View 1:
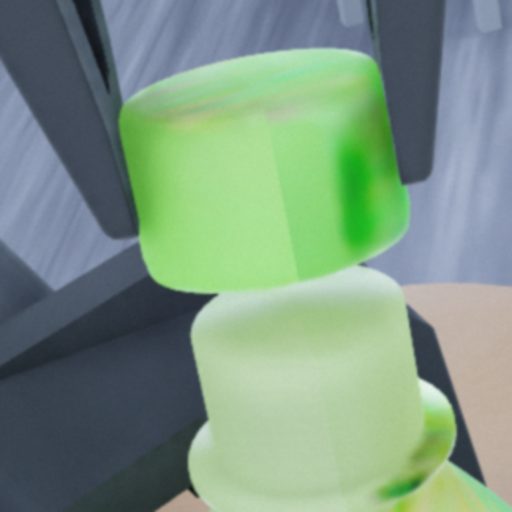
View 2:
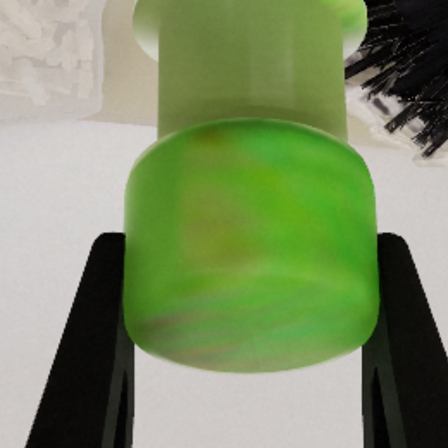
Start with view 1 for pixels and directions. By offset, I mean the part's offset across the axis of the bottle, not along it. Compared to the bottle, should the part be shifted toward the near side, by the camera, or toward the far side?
Toward the near side, 4 mm.
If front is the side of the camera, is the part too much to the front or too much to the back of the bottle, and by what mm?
Too much to the back, 4 mm.
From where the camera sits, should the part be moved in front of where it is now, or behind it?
in front
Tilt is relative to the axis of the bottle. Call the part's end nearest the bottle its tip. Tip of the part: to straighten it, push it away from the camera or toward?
Away
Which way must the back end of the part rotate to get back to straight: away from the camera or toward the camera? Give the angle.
Toward the camera, 10°
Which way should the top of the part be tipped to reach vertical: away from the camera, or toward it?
toward
